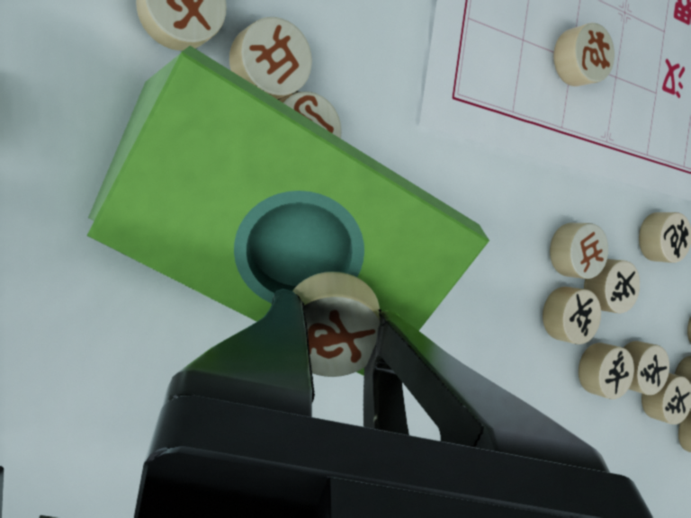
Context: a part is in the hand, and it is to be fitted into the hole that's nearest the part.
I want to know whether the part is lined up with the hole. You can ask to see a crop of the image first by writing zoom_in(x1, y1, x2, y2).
zoom_in(140, 120, 500, 480)
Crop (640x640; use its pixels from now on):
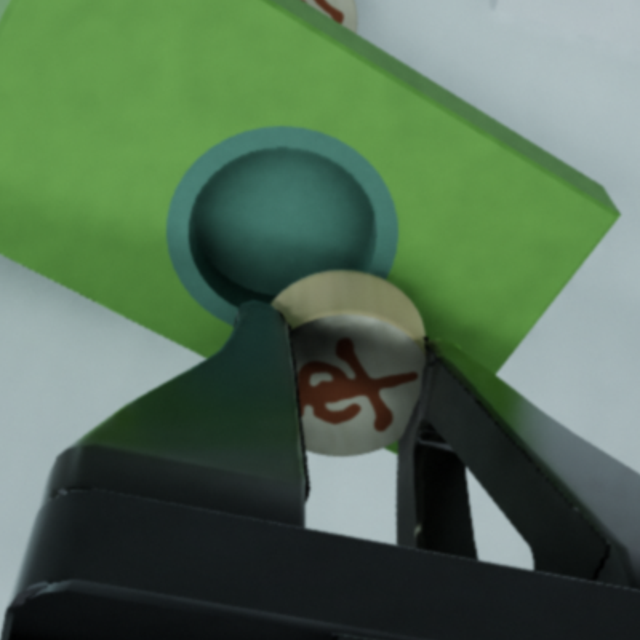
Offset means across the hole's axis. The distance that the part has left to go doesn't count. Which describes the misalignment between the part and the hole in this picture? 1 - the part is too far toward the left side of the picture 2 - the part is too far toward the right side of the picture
2
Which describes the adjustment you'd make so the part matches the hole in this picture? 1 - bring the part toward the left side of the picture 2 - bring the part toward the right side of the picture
1
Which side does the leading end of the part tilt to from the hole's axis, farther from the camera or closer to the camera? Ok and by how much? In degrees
5° closer
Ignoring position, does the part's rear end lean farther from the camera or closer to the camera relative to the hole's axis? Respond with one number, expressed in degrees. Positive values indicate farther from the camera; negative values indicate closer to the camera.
5
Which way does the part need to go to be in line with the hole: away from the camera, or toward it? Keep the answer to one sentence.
It needs to go toward the camera.
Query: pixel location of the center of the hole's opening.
(283, 235)
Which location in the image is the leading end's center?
(340, 338)
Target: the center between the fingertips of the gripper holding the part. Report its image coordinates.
(342, 355)
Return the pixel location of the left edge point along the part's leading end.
(256, 340)
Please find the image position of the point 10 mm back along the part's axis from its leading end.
(343, 378)
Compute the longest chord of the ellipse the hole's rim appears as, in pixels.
188
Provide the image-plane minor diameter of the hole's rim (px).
170
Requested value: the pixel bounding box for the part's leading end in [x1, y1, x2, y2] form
[256, 266, 424, 405]
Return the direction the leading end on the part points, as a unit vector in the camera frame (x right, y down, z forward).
[-0.06, -0.49, 0.87]
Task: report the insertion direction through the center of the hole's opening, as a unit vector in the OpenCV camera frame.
[-0.05, -0.42, 0.91]
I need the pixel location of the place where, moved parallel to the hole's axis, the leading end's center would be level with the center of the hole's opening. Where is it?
(339, 324)
